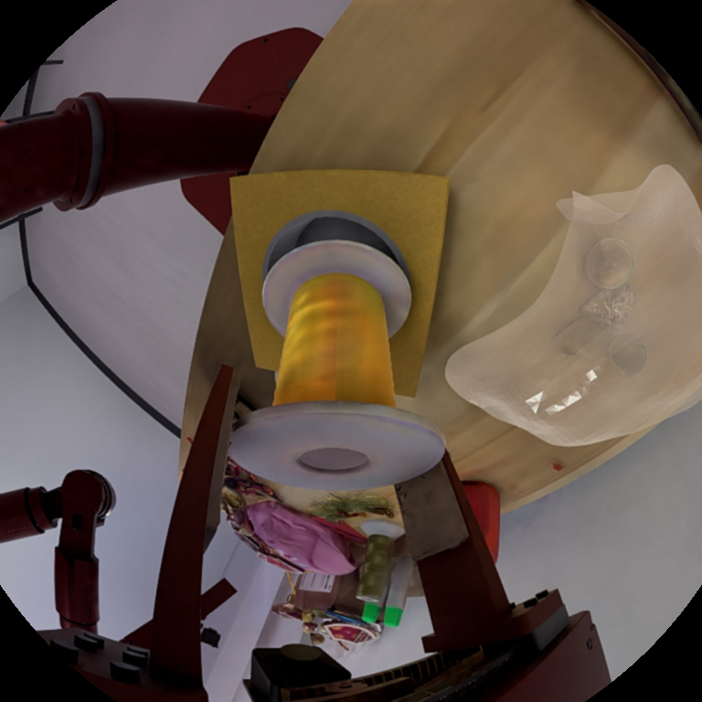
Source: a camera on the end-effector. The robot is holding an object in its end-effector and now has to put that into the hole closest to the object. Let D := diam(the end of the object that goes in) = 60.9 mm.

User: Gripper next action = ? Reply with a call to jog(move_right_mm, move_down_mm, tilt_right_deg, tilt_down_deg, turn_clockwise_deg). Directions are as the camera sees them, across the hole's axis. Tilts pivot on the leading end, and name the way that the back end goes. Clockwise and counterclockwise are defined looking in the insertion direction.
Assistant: jog(-7.3, -0.3, -15, -15, 0)
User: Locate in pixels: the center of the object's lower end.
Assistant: (336, 303)
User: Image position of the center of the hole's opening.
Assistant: (331, 287)
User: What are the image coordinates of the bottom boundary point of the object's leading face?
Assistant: (338, 351)
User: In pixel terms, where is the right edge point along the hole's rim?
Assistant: (404, 295)
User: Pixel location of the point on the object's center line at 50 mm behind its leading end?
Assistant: (332, 413)
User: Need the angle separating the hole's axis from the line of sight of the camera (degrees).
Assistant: 28.7°
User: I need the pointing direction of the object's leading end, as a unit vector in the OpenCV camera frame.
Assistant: [-0.01, -0.76, 0.65]
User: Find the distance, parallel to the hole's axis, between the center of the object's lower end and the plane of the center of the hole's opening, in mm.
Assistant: 15 mm
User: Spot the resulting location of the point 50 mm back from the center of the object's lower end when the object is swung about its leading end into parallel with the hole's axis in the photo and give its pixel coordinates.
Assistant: (282, 380)
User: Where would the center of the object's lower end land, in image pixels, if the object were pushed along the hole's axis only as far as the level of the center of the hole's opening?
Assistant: (346, 289)
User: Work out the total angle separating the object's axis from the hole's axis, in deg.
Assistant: 21.3°
